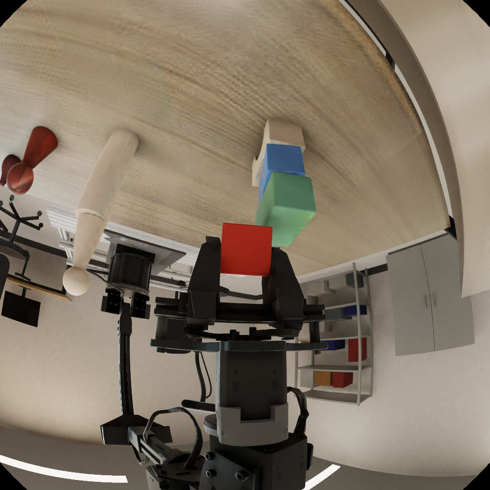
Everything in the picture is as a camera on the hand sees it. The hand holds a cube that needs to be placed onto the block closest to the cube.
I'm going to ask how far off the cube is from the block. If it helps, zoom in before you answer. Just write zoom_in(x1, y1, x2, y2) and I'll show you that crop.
zoom_in(140, 110, 400, 370)
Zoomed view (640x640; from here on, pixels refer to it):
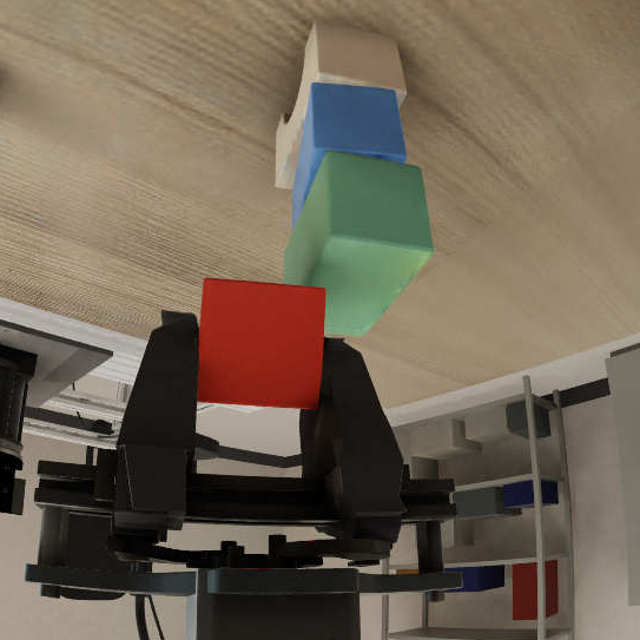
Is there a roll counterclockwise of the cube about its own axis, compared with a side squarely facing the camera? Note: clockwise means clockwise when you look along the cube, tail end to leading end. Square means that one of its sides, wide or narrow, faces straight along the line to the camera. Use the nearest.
No
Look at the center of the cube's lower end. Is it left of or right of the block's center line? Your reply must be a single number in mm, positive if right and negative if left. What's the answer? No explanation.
-25.5
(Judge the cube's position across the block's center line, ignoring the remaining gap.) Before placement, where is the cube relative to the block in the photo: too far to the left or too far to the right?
It's too far to the left.
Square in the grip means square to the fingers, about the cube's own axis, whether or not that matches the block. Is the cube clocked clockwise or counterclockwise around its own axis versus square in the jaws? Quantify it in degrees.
Counterclockwise, 2°
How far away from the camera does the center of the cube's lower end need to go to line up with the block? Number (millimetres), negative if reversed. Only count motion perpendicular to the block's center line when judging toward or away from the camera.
14.5
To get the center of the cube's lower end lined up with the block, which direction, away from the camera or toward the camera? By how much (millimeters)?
Away, 14.5 mm
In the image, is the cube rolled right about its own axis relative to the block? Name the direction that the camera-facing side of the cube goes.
No
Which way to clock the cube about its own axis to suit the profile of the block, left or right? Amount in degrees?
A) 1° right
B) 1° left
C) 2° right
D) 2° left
C
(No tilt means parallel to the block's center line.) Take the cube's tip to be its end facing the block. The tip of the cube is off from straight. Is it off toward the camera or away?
toward
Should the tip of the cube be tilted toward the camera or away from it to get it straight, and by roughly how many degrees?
Away from the camera, 16°
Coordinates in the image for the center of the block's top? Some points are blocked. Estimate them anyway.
[350, 296]
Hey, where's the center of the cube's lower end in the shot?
[258, 293]
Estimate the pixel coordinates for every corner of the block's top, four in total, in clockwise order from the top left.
[330, 237], [438, 254], [364, 338], [281, 330]
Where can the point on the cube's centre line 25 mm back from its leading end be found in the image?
[252, 387]
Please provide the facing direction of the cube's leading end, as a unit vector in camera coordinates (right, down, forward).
[0.06, -0.99, 0.13]
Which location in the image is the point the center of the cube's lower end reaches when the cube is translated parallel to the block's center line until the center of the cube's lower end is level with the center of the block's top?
[259, 272]
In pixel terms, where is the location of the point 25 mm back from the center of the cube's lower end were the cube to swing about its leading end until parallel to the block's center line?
[255, 383]
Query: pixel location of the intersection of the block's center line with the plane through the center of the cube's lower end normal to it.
[351, 316]
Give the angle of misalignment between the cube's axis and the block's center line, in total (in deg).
16°
